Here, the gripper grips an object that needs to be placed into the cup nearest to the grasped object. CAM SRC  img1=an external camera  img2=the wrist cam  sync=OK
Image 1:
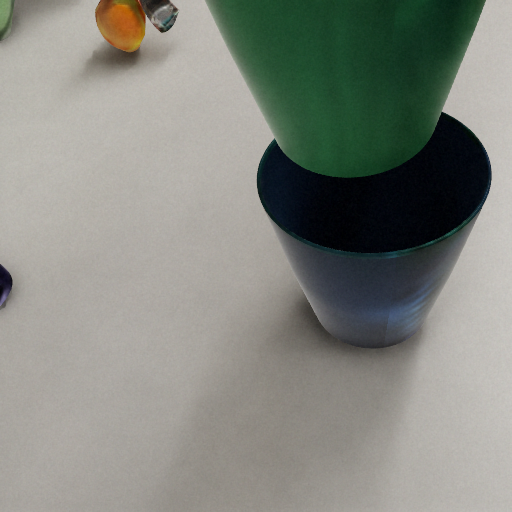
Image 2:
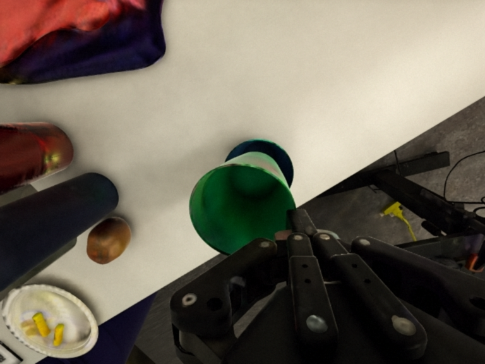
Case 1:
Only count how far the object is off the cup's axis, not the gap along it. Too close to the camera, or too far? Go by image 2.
Too close.
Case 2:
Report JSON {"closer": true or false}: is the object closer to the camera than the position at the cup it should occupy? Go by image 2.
{"closer": true}
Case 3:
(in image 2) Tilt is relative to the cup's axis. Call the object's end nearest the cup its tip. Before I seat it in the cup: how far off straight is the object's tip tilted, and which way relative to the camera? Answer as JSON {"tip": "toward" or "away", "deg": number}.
{"tip": "toward", "deg": 4}
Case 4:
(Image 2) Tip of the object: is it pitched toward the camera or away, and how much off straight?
Toward, 4°
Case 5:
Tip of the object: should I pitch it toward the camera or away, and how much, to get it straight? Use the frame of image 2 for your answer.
Away, 4°
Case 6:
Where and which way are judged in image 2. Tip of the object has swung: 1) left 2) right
2
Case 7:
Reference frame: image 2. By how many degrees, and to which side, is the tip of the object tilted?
5° to the right
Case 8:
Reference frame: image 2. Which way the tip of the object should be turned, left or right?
It should be turned to the left.
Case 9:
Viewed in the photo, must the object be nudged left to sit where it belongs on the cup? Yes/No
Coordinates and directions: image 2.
No
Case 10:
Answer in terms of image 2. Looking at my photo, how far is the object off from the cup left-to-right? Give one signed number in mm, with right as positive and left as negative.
-3 mm
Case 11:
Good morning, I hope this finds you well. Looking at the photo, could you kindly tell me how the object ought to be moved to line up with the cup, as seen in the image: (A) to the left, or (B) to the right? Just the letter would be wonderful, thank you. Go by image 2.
B
